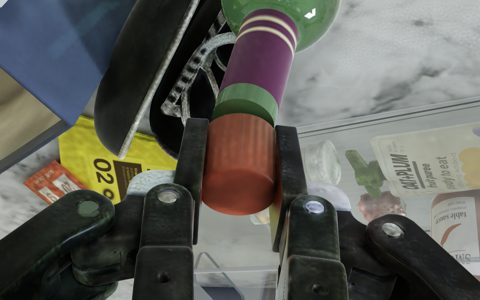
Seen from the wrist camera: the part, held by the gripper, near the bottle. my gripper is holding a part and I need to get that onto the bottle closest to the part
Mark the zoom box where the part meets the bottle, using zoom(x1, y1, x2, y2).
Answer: zoom(170, 60, 330, 220)
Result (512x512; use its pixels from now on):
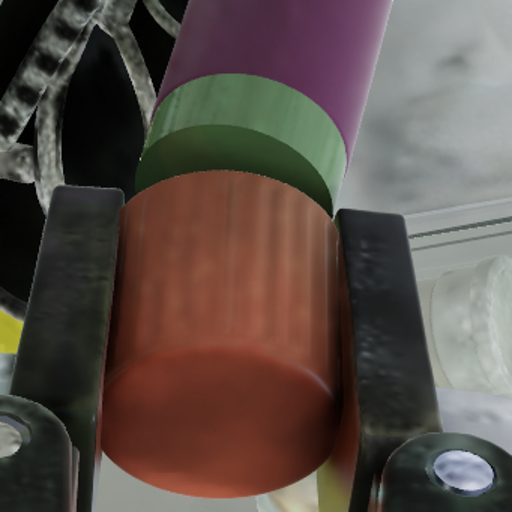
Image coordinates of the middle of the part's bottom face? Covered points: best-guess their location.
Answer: [223, 255]
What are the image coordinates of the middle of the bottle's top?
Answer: [232, 200]
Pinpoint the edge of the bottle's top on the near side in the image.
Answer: [253, 129]
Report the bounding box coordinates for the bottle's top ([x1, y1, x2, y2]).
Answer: [134, 124, 332, 270]
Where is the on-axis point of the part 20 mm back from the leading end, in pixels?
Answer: [216, 414]
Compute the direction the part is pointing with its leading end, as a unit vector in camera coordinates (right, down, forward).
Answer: [0.03, -0.74, 0.67]
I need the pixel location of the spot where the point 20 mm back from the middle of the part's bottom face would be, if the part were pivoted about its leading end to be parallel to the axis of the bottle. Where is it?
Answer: [177, 412]
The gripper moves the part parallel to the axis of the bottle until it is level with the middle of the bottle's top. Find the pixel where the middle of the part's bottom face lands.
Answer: [236, 212]
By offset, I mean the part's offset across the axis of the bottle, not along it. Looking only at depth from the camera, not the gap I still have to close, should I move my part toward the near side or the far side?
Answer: Toward the near side.
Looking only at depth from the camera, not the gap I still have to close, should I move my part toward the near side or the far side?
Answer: Toward the near side.
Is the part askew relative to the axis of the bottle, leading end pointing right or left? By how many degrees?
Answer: Left, 9.8°
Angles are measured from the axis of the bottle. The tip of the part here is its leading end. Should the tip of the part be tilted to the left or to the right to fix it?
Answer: The tip should be tilted to the right.
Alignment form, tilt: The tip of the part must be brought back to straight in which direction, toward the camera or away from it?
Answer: The tip must be brought back 3.0° toward the camera.
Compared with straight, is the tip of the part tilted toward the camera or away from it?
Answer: The tip is tilted 3.0° away from the camera.
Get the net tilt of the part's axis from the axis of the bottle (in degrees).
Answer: 10.2°
